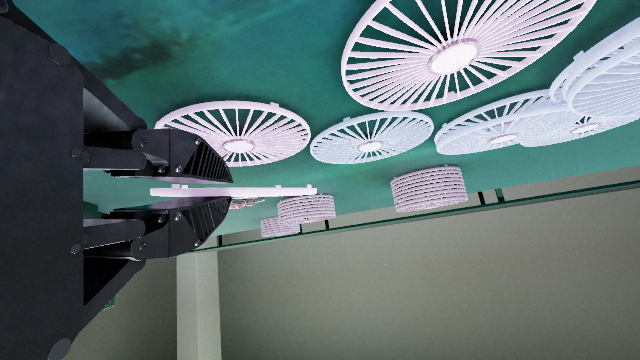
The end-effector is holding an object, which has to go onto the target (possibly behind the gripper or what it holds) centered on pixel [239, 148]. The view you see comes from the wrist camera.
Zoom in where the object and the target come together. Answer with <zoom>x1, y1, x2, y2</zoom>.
<zoom>150, 90, 360, 300</zoom>
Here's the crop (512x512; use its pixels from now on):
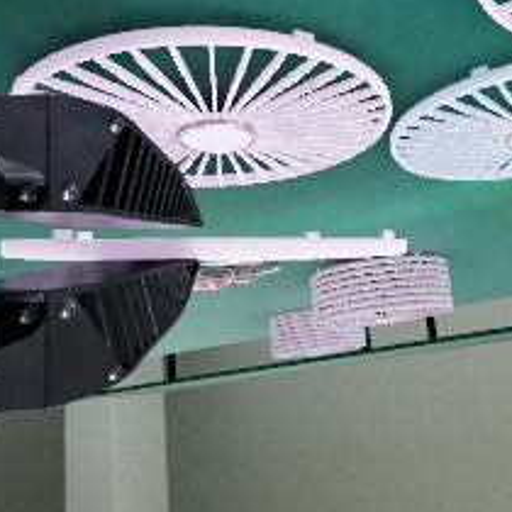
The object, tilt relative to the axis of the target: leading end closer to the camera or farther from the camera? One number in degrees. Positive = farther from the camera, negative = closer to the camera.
-14
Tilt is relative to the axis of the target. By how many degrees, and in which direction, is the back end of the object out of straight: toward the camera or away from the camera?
14°, away from the camera
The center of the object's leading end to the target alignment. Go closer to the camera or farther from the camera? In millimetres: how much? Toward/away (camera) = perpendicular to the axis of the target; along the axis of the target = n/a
Unclear from this view: somewhere between 6.0 mm closer and 6.0 mm farther. I'd look again from closer, or from another side.
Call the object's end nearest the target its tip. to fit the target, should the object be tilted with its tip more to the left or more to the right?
left
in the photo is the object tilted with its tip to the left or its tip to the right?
right
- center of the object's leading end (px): [220, 231]
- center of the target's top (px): [217, 141]
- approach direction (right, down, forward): [-0.13, -0.96, 0.23]
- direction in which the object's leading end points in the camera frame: [0.00, -1.00, 0.03]
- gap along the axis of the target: 37.9 mm
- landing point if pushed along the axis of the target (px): [214, 137]
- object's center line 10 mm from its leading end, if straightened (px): [222, 256]
